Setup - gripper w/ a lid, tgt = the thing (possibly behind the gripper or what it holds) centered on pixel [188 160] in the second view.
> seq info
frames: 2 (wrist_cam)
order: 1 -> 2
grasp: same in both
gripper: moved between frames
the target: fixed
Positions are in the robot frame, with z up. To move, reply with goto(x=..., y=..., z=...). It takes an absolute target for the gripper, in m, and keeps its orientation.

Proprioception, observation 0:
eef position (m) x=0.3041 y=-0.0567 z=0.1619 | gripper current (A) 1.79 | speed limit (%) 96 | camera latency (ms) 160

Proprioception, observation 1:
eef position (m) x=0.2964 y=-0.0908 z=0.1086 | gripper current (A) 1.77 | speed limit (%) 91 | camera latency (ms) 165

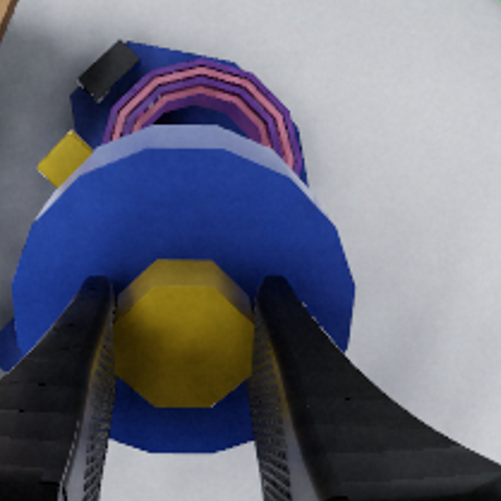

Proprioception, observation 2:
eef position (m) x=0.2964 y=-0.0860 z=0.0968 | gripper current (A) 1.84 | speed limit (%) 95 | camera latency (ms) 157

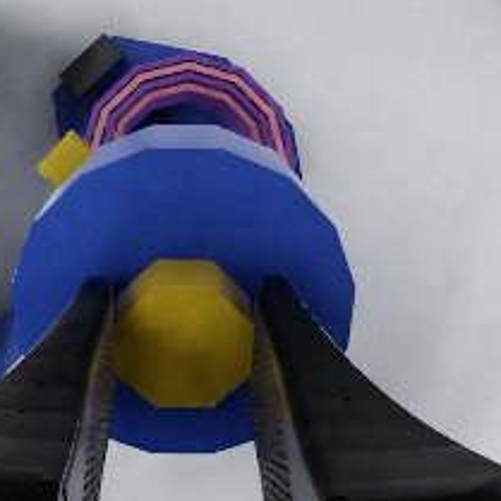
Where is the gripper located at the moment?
x=0.2964 y=-0.0860 z=0.0968
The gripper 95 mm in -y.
goto(x=0.2964, y=-0.1810, z=0.0968)
